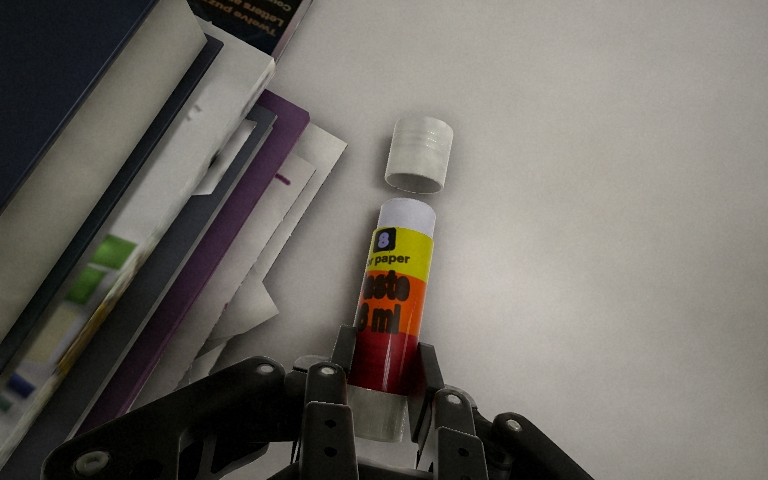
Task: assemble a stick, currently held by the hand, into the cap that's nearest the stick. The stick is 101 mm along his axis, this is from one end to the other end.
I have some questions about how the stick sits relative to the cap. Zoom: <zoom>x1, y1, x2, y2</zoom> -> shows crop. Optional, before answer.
<zoom>220, 170, 530, 480</zoom>
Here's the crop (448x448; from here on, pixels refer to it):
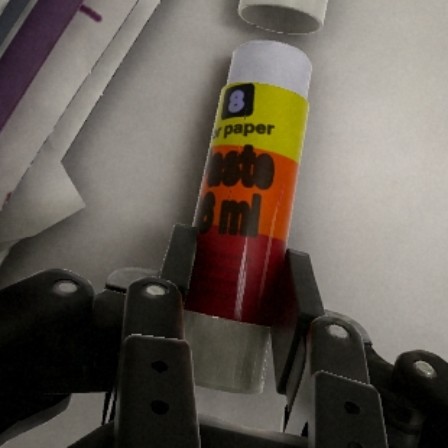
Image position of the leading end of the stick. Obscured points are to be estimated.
[273, 55]
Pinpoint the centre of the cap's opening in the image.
[279, 20]
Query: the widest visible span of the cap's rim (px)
81 px
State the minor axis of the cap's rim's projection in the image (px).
26 px
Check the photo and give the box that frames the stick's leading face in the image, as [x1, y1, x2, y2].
[237, 38, 309, 70]
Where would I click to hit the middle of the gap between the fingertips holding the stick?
[233, 266]
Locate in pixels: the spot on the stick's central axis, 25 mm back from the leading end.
[260, 125]
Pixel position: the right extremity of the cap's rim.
[319, 27]
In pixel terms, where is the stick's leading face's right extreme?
[309, 61]
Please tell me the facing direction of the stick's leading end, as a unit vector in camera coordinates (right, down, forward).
[0.19, -0.93, 0.31]
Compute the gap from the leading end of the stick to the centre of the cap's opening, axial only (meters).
0.0118 m
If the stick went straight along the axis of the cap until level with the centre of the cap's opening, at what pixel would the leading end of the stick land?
[279, 22]
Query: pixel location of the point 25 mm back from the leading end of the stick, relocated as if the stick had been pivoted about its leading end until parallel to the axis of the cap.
[259, 127]
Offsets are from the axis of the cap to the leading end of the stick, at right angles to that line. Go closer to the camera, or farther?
Closer.
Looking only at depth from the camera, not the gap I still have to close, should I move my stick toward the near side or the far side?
Toward the near side.
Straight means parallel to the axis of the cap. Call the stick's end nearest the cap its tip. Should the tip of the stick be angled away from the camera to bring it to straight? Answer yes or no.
no
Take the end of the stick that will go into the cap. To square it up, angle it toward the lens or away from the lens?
Toward the lens
